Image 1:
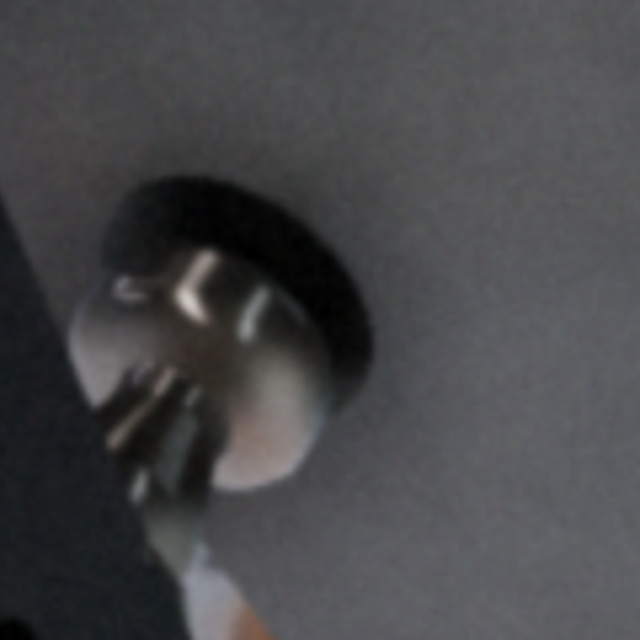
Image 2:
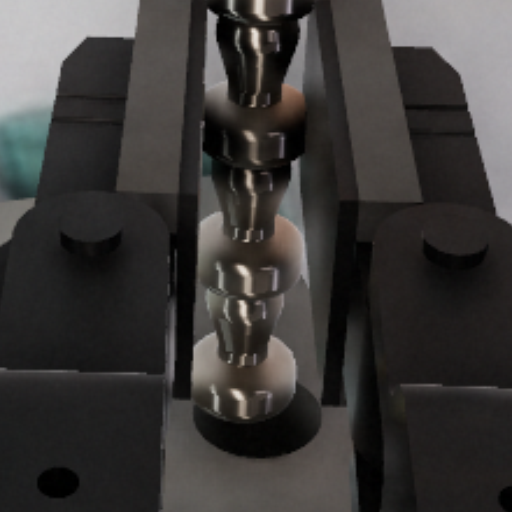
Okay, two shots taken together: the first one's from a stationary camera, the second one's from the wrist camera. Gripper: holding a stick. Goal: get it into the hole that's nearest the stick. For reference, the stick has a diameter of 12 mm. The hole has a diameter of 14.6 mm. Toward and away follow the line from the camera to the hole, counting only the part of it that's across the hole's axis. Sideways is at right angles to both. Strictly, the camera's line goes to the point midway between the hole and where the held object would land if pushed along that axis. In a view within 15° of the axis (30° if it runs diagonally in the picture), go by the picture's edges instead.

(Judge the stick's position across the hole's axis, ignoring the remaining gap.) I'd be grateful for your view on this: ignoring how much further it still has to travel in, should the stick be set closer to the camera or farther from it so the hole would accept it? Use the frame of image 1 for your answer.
farther
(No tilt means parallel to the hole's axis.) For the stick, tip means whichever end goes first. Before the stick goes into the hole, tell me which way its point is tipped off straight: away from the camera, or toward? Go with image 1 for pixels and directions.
Toward
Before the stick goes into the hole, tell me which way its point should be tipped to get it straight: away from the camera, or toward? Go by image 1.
Away
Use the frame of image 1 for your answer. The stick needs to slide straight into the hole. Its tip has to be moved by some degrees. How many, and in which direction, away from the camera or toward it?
3.3 degrees, away from the camera.
